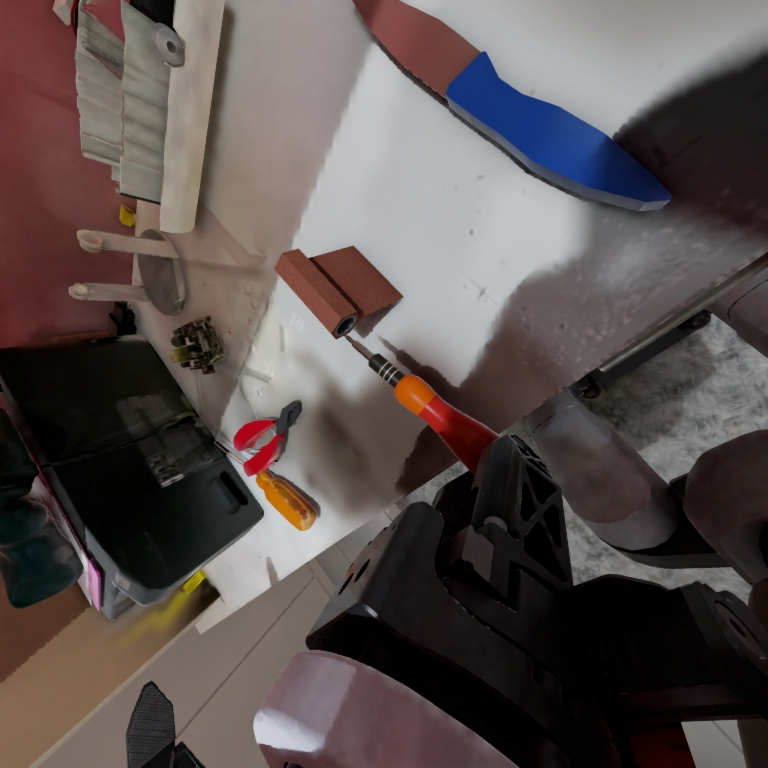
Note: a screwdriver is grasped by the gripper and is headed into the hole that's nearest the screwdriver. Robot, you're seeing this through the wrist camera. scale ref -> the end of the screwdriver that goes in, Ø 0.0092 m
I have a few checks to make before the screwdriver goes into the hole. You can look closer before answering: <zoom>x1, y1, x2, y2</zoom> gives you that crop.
<zoom>290, 280, 390, 380</zoom>
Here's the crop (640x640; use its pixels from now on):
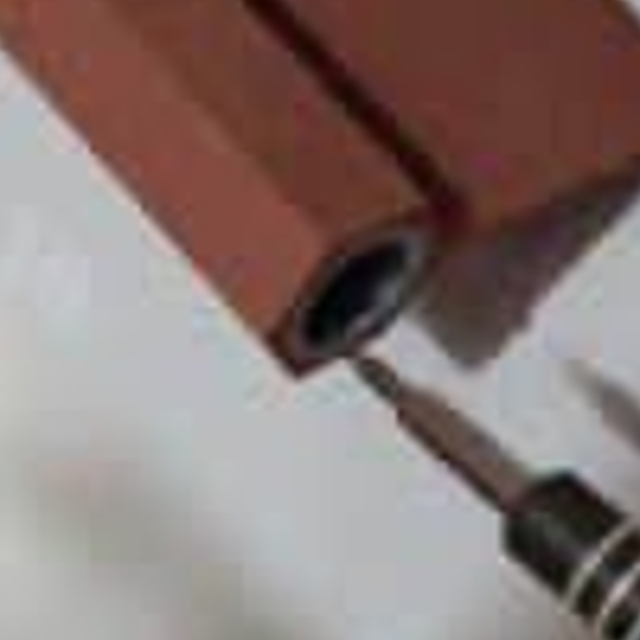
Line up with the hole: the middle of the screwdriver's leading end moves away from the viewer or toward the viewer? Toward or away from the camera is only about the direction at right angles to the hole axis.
away
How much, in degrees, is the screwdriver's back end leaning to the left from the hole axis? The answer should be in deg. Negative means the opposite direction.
-8
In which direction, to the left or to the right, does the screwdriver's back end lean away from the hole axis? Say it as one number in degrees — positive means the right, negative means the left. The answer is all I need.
8
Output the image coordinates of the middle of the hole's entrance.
(358, 294)
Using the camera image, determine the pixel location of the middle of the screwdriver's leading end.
(344, 347)
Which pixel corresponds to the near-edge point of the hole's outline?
(338, 269)
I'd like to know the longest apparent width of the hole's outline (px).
143 px
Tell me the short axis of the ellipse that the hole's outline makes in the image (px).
61 px
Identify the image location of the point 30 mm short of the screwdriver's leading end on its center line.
(600, 563)
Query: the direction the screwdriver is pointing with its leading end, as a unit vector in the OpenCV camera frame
[-0.74, -0.64, 0.21]
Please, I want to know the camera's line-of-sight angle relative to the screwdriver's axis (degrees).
65°
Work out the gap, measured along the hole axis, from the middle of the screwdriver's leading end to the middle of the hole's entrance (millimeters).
7 mm
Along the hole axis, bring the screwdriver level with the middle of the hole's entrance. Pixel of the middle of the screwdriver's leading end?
(293, 289)
